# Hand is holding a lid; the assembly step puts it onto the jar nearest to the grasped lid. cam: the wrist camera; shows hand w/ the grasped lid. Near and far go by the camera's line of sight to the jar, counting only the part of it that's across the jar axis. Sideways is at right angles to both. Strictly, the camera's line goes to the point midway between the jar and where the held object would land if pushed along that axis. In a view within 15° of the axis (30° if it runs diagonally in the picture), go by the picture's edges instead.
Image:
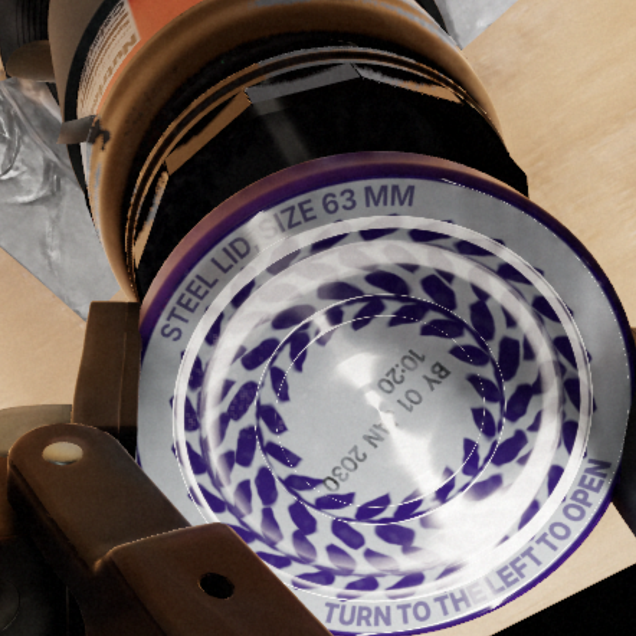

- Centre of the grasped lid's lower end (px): (366, 384)
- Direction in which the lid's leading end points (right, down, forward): [0.03, -0.24, 0.97]

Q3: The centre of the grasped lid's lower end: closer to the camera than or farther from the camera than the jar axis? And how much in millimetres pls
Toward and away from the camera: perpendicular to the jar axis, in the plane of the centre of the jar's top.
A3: Farther, 7.0 mm
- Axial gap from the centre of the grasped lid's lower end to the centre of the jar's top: 18.6 mm
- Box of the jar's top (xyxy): [138, 79, 535, 434]
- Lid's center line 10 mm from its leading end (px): (381, 417)
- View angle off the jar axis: 32°
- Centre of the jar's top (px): (338, 268)
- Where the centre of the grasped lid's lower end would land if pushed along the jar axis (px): (333, 314)

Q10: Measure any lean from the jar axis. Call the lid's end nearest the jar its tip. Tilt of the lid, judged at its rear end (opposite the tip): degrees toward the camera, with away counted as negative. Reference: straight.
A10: 11°

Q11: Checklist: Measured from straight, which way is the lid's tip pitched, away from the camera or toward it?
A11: The tip is pitched 11° away from the camera.
